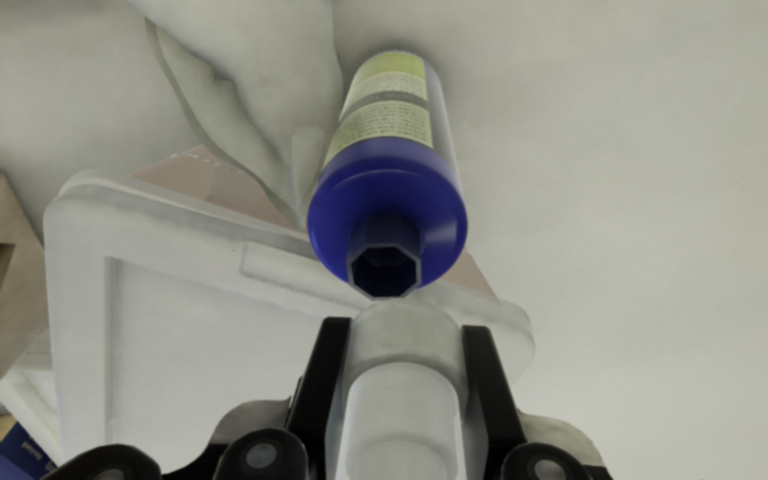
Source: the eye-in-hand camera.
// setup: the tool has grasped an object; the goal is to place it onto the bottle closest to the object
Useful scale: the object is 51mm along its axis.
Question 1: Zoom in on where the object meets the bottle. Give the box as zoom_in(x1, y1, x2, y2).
zoom_in(140, 50, 570, 480)
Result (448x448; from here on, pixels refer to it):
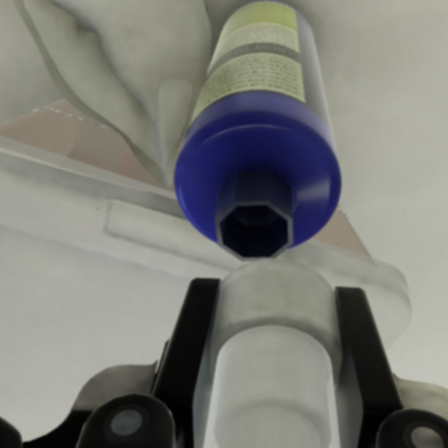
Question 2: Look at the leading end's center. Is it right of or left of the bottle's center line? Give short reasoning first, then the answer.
Leading end at [275, 308], bottle at [254, 232]
Gap along the axis ≈ 24.5 mm
Pushed straight on, it lands at [275, 238]
Its miss has a component of 21.1 px right
Scale that way ≈ 3.73 px/mm
Offset = 21.1 / 3.73 = 5.7 mm
Answer: right
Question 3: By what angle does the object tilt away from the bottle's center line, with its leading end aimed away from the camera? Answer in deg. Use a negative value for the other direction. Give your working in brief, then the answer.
If it were straight, the object would be seen about 49° from end-on
It's seen about 41° from end-on
Its back end leans 49 - 41 = 8° toward the camera, so its leading end points away from the camera
Answer: +8
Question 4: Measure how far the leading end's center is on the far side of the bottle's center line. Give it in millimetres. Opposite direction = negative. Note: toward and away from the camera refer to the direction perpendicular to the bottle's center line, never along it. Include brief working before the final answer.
Leading end at [275, 308], bottle at [254, 232]
Gap along the axis ≈ 24.5 mm
Pushed straight on, it lands at [275, 238]
Its miss has a component of 4.8 px away from the camera
Scale that way ≈ 2.87 px/mm
Offset = 4.8 / 2.87 = 1.7 mm
Answer: +1.7
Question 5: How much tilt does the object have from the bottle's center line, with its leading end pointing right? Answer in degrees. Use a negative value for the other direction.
+1
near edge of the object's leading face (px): [277, 257]
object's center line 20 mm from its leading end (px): [273, 380]
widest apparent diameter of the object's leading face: 123 px
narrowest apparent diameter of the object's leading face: 94 px
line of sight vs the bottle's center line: 40°
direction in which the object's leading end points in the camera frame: [0.06, -0.47, 0.88]
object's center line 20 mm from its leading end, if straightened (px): [274, 388]
